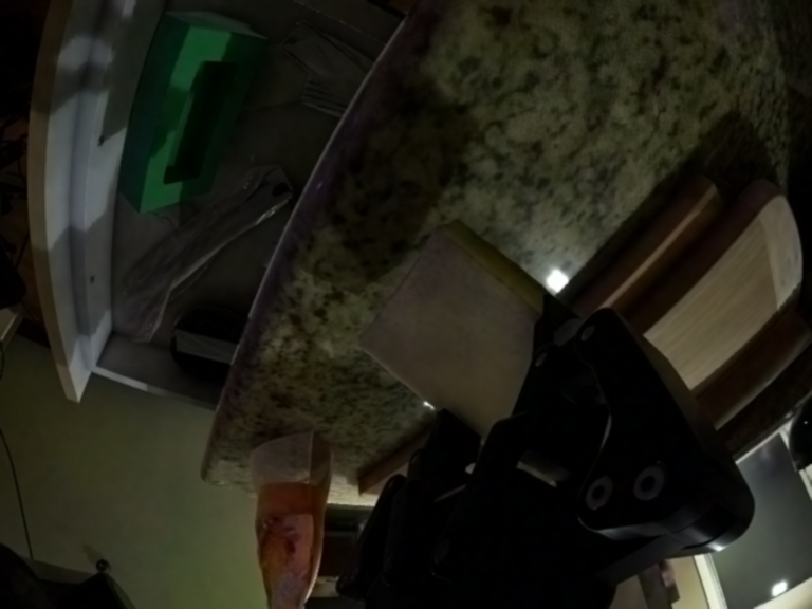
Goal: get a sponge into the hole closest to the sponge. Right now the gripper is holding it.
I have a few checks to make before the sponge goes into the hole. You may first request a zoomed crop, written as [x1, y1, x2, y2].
[60, 0, 550, 490]
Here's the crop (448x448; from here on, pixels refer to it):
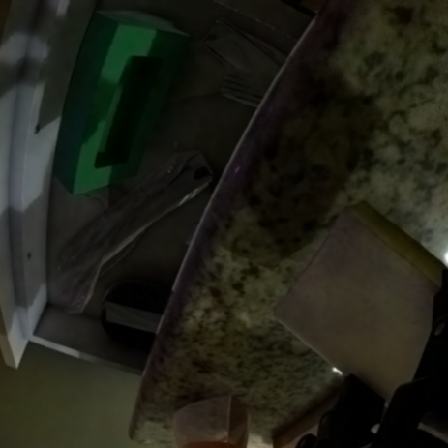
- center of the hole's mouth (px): (125, 114)
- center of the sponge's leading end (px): (312, 260)
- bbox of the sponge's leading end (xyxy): [270, 196, 361, 316]
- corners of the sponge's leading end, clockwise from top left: (342, 207), (361, 196), (292, 296), (270, 316)
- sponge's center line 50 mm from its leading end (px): (396, 328)
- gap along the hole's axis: 144 mm
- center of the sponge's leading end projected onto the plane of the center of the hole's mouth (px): (122, 108)
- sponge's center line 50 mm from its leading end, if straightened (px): (395, 327)
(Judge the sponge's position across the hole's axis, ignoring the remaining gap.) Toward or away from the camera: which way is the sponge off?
Toward the camera
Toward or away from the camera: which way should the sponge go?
Away from the camera
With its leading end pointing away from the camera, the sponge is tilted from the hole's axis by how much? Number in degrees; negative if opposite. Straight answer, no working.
4
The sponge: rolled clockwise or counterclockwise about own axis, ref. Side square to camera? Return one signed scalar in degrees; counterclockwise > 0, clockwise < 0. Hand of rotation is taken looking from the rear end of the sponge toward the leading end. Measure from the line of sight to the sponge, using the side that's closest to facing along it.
34
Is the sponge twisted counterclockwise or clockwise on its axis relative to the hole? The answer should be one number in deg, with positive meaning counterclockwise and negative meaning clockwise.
4
